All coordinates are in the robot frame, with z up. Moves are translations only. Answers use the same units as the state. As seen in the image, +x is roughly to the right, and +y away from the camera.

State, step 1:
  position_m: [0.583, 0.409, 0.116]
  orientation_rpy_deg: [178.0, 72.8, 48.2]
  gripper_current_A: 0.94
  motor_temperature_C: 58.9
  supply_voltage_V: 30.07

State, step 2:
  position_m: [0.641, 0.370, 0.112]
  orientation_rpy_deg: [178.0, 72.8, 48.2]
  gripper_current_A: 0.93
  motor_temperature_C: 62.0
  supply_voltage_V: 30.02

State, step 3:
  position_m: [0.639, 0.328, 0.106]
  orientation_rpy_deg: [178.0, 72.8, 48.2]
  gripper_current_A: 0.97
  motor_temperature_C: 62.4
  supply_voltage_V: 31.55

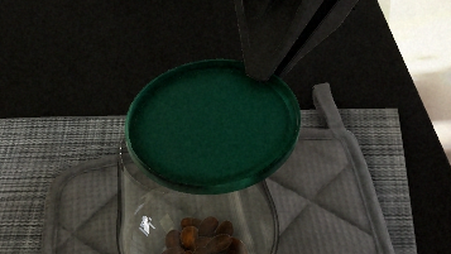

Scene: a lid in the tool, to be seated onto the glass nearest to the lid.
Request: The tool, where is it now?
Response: [0.639, 0.328, 0.106]
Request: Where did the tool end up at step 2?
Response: [0.641, 0.370, 0.112]
